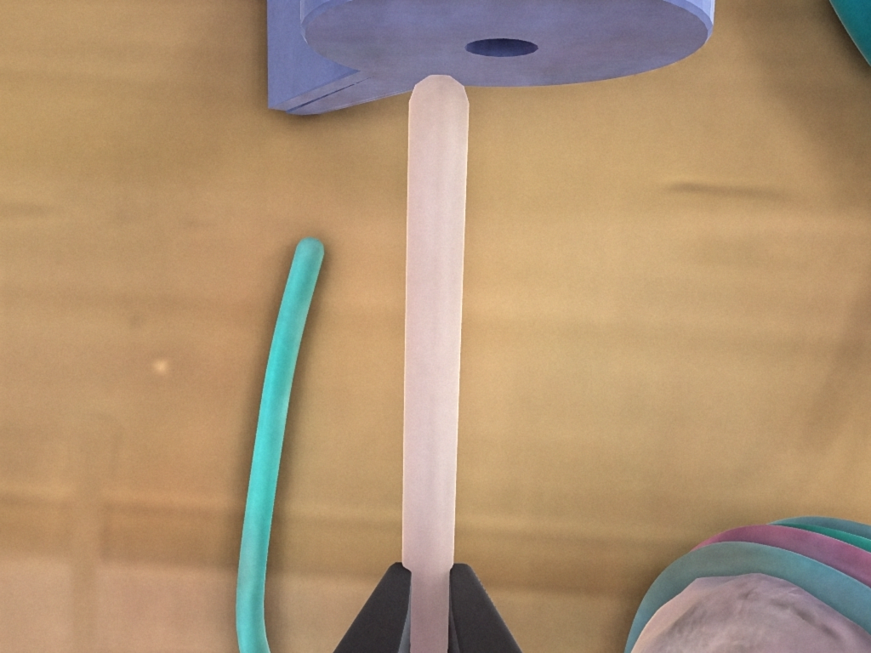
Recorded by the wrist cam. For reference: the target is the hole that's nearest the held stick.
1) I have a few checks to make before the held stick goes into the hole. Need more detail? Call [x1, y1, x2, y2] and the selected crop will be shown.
[300, 0, 640, 340]
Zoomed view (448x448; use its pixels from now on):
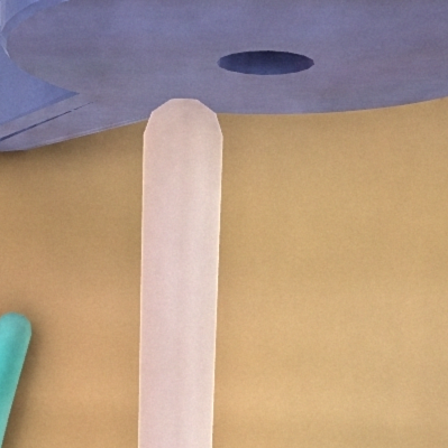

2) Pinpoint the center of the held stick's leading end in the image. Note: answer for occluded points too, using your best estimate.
(183, 99)

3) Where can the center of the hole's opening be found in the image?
(265, 63)

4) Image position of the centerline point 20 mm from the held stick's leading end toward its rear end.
(180, 307)

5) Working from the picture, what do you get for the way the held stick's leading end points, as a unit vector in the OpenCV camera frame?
[0.02, -0.97, -0.23]

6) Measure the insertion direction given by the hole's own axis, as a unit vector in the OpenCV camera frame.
[0.02, -0.99, -0.13]

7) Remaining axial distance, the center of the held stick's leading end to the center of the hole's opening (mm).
5 mm

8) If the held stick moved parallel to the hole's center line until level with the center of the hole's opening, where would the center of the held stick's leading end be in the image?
(185, 49)

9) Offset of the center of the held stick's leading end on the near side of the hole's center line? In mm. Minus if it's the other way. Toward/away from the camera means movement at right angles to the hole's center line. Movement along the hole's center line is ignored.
+5

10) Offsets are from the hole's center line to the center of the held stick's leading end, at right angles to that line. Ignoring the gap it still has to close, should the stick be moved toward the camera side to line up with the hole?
No

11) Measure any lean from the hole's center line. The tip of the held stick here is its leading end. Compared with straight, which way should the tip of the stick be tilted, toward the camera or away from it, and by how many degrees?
Away from the camera, 5.8°

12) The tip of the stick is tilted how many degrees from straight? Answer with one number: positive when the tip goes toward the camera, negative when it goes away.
+5.8°

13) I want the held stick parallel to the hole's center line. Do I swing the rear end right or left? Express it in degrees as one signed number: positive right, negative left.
+0.1

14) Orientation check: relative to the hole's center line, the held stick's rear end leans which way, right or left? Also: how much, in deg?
0.1 deg left
